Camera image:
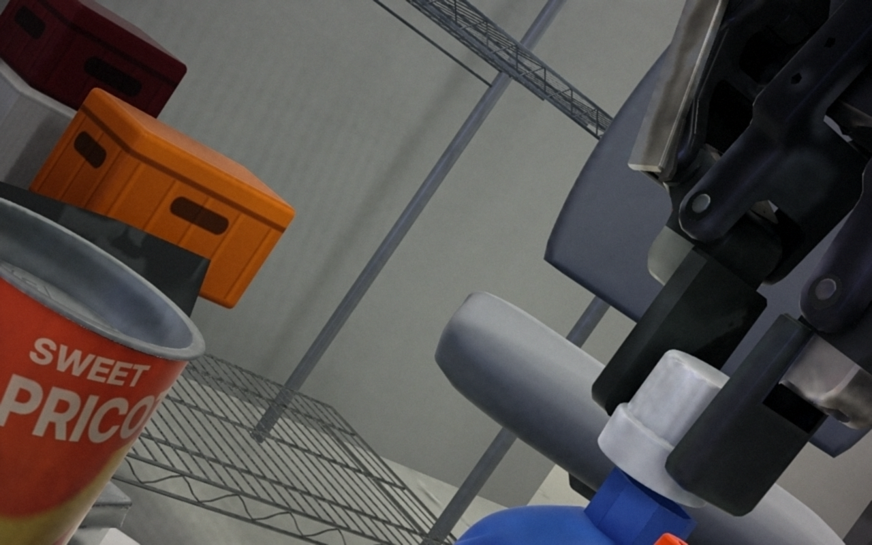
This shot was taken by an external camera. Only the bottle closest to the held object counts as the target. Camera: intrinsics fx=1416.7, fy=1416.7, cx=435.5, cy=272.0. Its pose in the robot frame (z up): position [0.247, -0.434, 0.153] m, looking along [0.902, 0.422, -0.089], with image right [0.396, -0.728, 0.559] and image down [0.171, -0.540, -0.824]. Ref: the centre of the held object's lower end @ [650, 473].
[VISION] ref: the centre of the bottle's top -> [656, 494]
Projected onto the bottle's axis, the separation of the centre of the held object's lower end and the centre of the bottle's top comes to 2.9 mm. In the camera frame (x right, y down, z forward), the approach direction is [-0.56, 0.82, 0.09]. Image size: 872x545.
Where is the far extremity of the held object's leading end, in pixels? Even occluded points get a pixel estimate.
[658, 461]

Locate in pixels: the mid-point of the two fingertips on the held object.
[663, 454]

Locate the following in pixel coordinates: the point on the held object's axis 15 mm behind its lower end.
[689, 409]

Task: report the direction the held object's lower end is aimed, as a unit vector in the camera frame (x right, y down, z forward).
[-0.48, 0.86, 0.19]

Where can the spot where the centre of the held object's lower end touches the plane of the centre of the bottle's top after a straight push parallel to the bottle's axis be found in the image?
[642, 484]

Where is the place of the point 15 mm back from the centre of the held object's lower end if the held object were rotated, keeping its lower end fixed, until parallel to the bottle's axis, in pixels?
[693, 411]

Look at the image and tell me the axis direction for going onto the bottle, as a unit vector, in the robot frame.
[0.00, 0.00, -1.00]

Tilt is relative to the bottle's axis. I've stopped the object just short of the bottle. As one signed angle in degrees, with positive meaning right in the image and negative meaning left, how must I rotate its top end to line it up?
3.4°

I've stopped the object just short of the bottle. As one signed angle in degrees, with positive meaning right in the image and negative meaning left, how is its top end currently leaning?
-3.4°

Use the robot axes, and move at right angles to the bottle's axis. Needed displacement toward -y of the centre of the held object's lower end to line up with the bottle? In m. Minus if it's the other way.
0.0031

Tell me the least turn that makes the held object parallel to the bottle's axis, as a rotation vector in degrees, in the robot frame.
[2, 7, 0]

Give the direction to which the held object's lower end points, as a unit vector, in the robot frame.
[0.13, -0.03, -0.99]

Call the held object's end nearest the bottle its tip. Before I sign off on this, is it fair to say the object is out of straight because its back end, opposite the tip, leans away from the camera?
No
